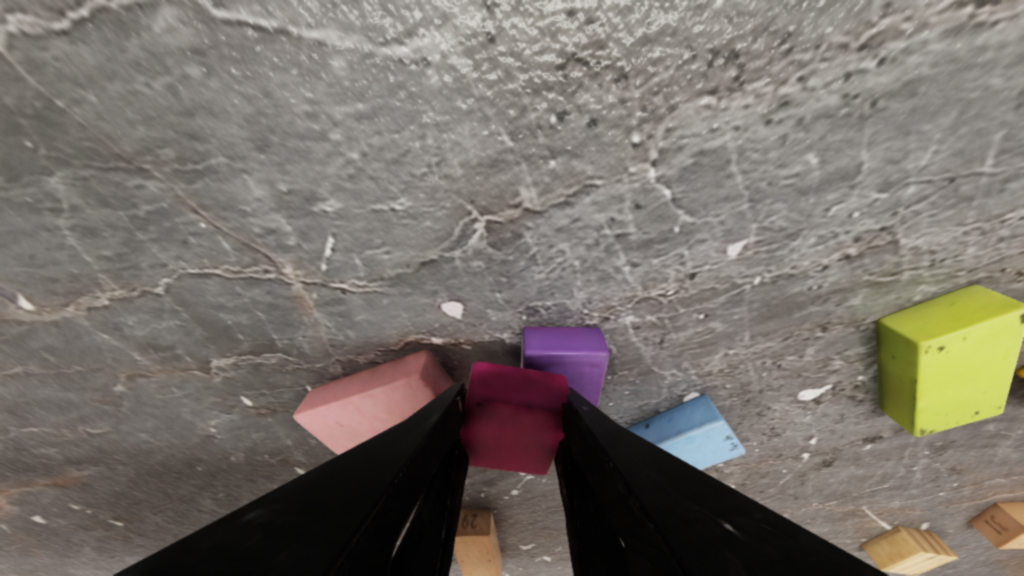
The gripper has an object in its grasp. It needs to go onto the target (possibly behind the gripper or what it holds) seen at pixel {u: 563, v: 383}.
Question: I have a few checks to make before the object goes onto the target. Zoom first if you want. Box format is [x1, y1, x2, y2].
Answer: [380, 230, 680, 530]
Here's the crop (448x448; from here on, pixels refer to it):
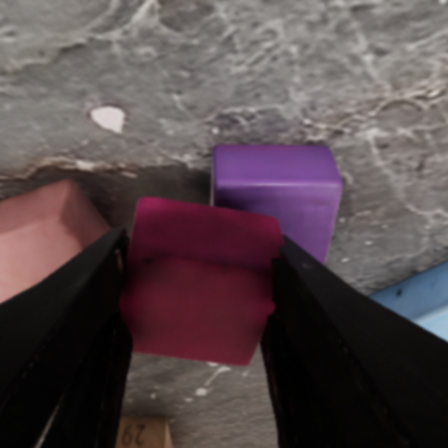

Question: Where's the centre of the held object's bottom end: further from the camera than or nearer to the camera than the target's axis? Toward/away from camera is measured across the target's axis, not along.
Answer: nearer

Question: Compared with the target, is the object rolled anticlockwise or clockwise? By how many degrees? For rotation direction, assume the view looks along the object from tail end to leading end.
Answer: clockwise, 11°

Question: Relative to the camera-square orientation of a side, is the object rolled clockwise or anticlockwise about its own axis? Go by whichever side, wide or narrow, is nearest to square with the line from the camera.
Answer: clockwise

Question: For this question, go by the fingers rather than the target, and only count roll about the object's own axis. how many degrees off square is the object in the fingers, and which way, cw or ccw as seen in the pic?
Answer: 12° cw

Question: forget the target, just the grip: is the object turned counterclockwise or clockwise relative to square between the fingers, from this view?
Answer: clockwise
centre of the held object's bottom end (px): (195, 253)
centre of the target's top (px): (273, 228)
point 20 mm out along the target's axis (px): (287, 302)
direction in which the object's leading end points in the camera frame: [0.00, -0.48, 0.88]
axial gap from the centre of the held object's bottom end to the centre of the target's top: 10.1 mm
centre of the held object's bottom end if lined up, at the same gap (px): (279, 262)
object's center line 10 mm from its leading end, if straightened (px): (195, 293)
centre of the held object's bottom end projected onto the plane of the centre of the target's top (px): (196, 220)
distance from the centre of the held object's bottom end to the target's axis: 19.3 mm
